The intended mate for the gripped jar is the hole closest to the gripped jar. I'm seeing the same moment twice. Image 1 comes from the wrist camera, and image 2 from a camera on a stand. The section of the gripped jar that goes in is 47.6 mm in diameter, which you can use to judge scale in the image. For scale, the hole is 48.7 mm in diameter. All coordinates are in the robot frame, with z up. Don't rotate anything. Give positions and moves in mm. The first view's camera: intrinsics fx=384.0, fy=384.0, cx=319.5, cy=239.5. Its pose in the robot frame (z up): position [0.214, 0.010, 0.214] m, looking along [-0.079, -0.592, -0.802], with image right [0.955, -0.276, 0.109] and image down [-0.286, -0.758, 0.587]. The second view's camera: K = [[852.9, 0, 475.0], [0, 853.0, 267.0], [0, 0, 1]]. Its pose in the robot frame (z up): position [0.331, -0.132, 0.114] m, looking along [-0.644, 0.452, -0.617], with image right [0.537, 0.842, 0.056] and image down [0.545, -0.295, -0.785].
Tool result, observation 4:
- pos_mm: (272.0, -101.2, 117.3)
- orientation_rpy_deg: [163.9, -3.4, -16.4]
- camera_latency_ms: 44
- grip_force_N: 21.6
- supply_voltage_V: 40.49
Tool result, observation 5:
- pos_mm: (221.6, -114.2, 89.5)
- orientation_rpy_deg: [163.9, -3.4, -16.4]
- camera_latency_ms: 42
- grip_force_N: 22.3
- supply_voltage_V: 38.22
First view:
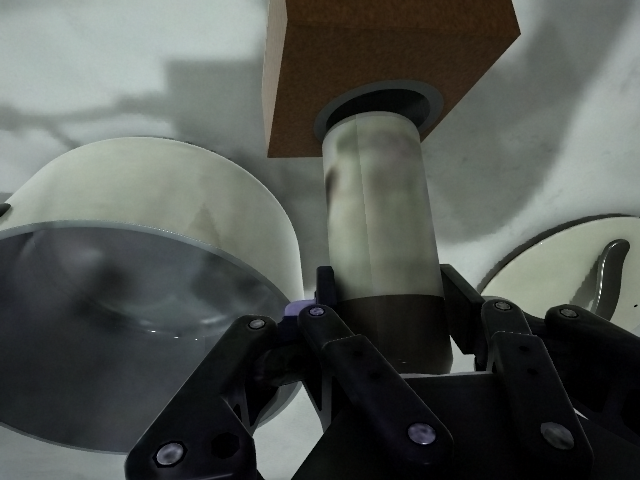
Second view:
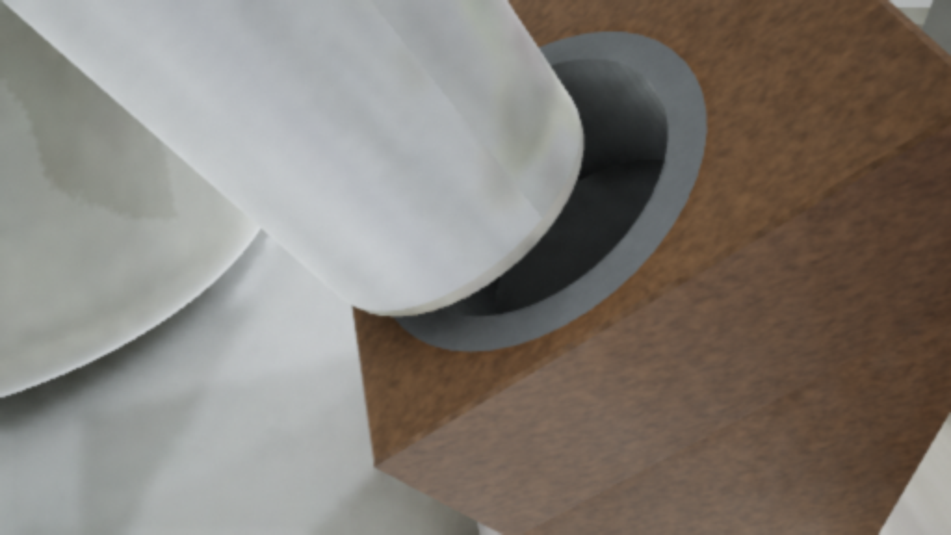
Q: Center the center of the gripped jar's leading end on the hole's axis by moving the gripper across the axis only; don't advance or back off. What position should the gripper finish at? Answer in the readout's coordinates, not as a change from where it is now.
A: (225.8, -107.1, 96.1)
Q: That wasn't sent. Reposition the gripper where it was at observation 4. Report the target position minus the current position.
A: (50.4, 13.0, 27.8)
